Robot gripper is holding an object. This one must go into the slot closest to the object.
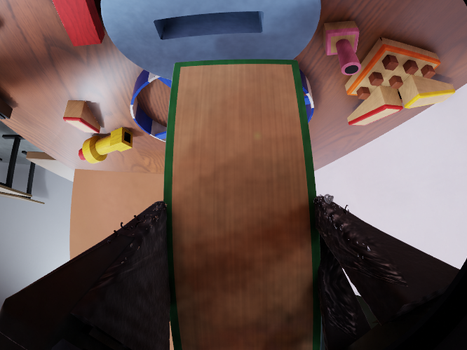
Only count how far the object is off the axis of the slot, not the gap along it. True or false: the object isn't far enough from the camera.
False
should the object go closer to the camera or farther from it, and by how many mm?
closer to the camera, 2 mm
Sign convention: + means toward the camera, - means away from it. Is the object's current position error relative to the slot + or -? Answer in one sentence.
The error is -.
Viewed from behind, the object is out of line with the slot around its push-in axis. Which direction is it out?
Clockwise
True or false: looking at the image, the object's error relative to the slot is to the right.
True
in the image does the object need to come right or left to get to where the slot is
left
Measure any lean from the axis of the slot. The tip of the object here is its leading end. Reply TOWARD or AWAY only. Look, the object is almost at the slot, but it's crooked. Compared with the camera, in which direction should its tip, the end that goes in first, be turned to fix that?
AWAY
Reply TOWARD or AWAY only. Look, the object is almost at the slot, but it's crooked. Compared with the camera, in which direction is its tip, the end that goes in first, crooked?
TOWARD
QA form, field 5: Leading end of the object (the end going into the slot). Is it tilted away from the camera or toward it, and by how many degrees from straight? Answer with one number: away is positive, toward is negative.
-2°
